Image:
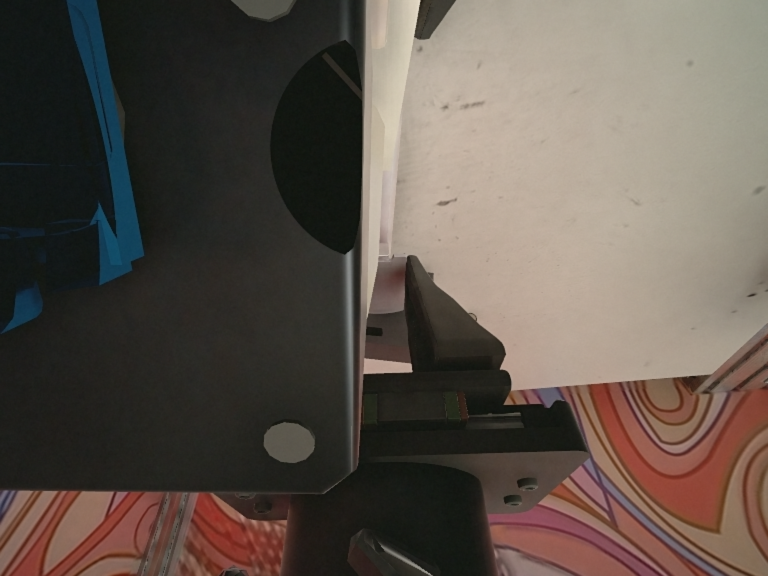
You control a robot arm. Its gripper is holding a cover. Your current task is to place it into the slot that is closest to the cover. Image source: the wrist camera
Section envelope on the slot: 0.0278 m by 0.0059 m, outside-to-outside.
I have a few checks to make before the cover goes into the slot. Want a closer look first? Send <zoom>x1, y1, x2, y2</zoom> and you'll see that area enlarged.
<zoom>290, 220, 460, 390</zoom>
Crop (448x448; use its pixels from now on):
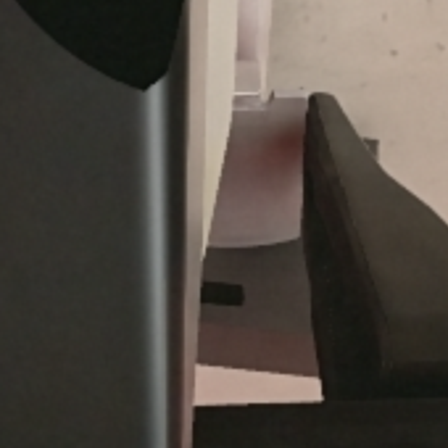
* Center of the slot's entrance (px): (183, 290)
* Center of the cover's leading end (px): (244, 241)
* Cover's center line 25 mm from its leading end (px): (241, 191)
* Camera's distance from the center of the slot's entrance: 22.1 cm
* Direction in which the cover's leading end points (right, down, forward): [0.02, 0.47, 0.88]
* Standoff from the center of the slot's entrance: 0.7 cm
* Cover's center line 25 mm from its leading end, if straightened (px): (251, 179)
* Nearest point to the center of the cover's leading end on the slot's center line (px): (184, 274)
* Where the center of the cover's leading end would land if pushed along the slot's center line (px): (242, 257)
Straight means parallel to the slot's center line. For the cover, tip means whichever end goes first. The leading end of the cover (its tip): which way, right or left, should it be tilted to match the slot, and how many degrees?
Left, 4.5°
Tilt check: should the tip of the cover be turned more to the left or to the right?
left
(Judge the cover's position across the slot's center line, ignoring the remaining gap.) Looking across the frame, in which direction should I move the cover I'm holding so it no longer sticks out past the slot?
To the left.
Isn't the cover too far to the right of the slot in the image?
Yes
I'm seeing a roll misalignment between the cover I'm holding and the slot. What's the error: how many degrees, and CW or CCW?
8.3° CCW
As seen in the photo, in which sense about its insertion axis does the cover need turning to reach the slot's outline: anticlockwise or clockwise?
clockwise
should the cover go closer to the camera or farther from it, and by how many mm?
closer to the camera, 10 mm
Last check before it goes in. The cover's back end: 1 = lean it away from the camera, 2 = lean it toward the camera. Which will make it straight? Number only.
1
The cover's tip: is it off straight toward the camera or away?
Away, by 6.9°.
